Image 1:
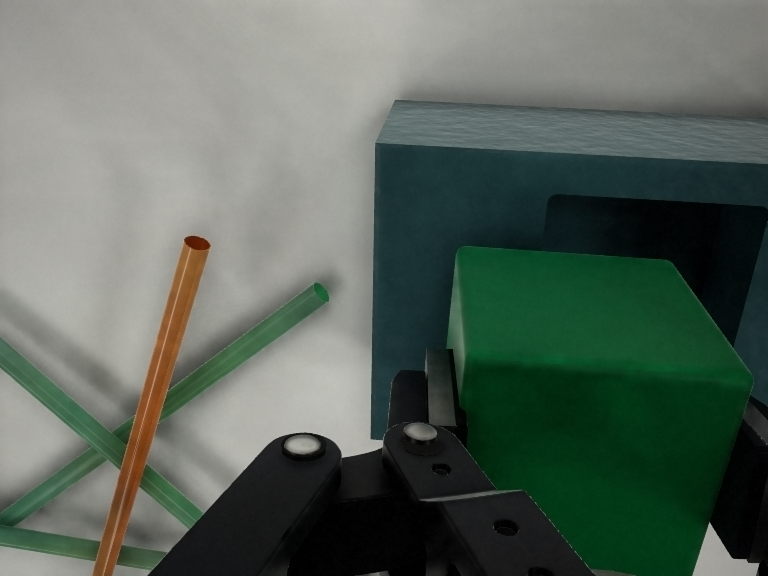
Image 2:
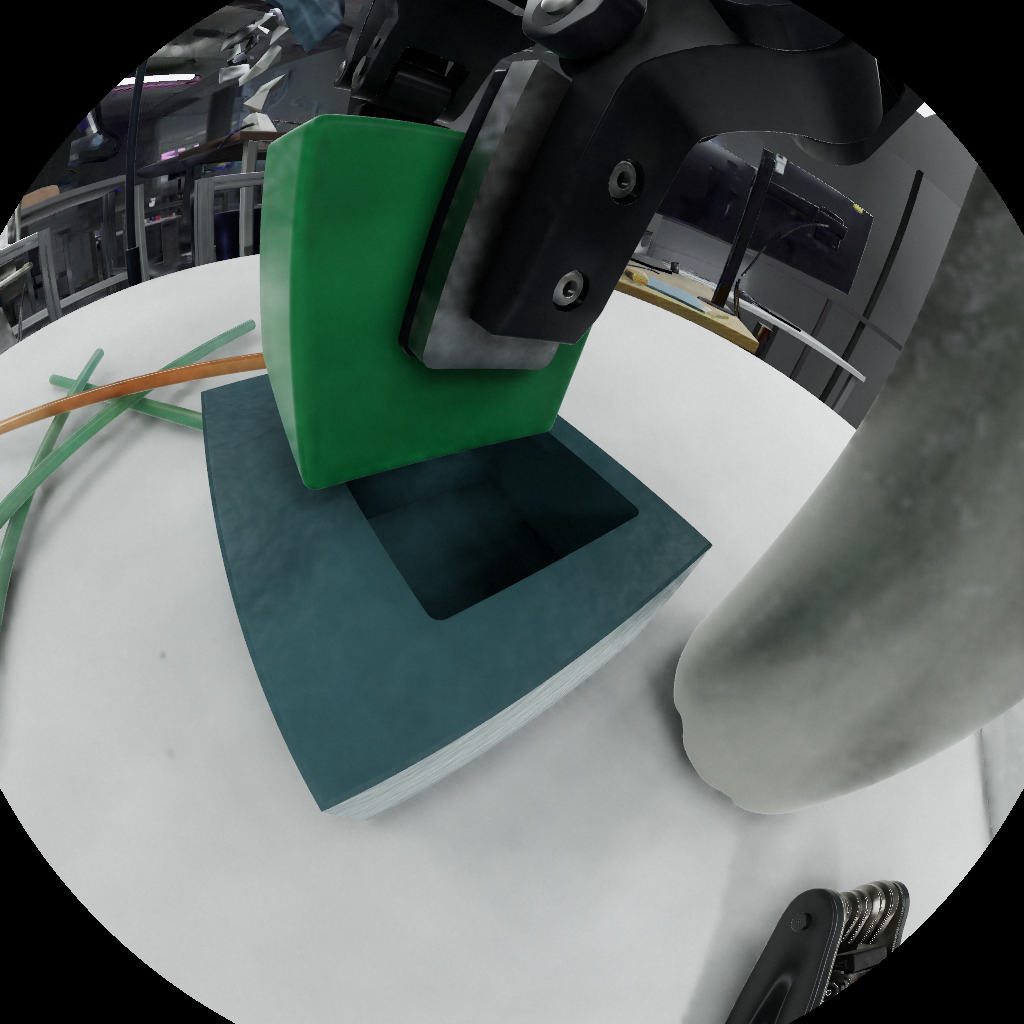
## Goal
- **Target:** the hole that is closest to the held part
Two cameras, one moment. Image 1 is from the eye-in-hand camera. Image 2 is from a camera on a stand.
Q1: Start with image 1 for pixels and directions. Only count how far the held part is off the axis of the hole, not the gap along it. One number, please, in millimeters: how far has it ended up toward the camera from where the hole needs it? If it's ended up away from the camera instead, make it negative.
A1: -1.0 mm

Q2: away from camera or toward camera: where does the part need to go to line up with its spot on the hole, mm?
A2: toward camera, 1.0 mm

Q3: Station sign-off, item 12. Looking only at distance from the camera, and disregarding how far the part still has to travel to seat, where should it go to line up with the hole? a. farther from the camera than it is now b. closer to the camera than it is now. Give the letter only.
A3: b

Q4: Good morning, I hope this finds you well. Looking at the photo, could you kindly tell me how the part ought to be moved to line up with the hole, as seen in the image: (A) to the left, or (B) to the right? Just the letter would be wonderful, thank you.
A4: B

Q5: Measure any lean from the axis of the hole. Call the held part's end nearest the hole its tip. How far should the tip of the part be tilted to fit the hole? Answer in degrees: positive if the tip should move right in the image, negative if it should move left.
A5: +4°

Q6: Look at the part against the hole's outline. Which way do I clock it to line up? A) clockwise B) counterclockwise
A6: B

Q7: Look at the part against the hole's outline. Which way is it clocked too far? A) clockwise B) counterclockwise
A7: A
